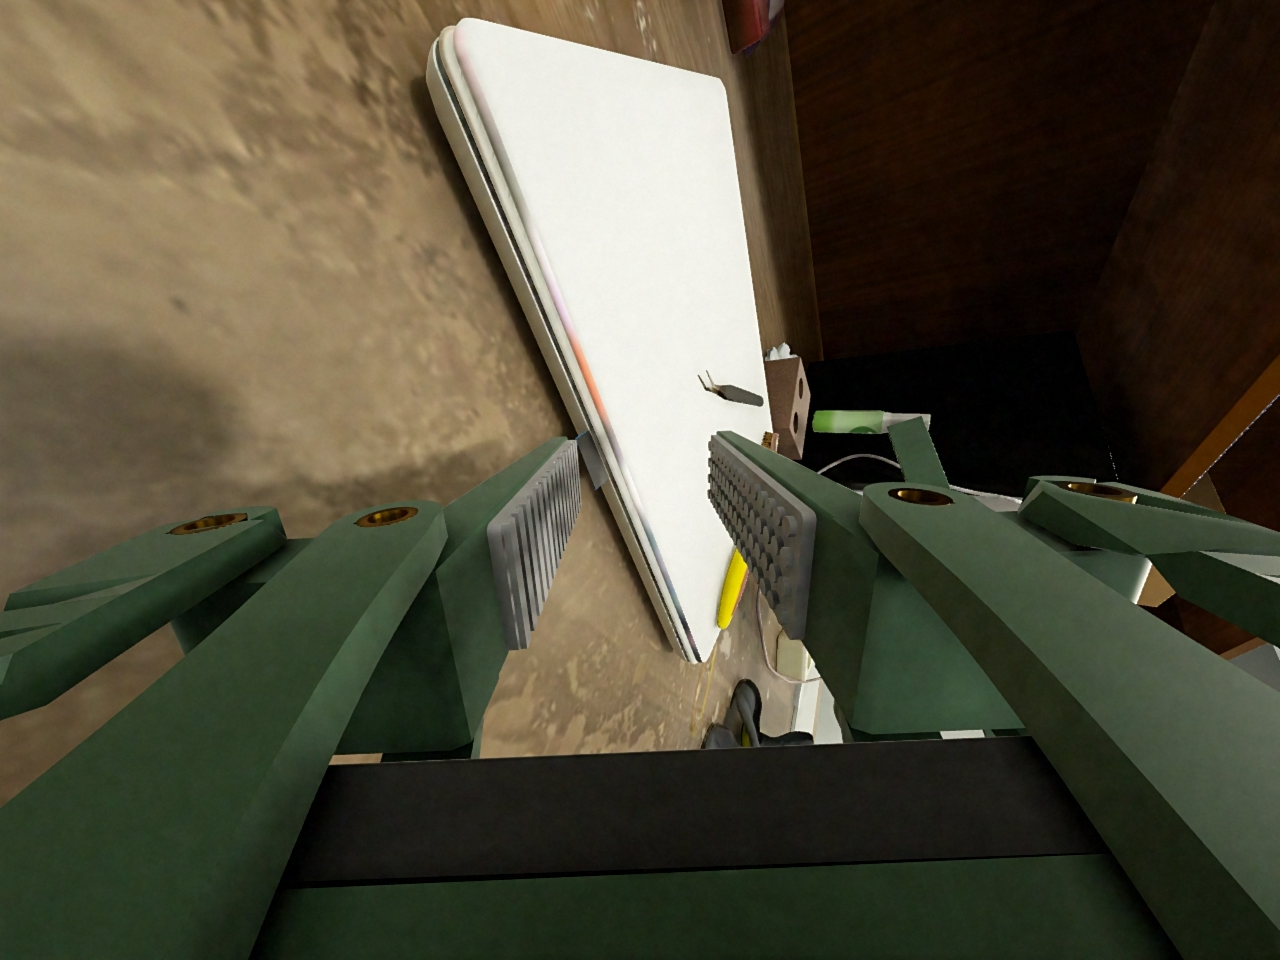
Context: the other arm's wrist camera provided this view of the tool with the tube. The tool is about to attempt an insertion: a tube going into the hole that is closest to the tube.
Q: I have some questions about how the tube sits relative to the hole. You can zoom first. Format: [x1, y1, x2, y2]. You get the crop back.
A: [770, 330, 920, 480]
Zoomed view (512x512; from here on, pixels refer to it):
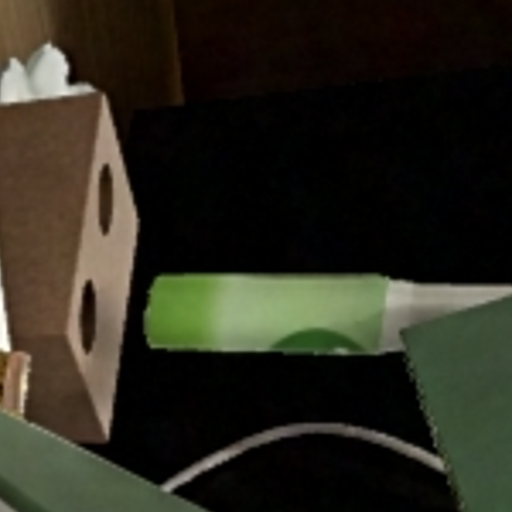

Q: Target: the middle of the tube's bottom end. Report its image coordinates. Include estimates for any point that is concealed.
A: (151, 311)

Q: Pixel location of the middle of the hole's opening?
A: (88, 316)

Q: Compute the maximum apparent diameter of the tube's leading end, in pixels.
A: 71

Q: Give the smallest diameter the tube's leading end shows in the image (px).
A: 13

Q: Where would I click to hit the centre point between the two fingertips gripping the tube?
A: (461, 335)

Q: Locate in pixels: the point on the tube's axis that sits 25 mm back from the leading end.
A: (257, 314)

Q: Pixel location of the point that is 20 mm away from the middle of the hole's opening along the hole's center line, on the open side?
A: (167, 314)

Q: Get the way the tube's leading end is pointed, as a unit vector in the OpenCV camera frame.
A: [-0.82, -0.11, 0.55]

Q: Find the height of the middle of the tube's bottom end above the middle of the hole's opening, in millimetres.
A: 16.9

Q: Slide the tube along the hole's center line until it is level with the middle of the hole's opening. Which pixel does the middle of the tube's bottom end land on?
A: (84, 314)

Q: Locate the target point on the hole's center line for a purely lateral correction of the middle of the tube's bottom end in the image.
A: (154, 314)

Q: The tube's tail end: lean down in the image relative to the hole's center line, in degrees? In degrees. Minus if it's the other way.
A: +4

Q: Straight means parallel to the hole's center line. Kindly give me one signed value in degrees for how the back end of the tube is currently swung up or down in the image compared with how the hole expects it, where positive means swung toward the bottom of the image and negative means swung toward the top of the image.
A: +4°

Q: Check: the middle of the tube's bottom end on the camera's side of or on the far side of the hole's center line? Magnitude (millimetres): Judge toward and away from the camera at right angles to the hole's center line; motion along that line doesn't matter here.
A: Hard to tell from this view: somewhere between 7.0 mm to the camera's side and 11.0 mm to the far side. A closer look or another angle would help.

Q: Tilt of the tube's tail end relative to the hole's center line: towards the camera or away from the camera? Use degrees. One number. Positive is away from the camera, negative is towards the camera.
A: -1
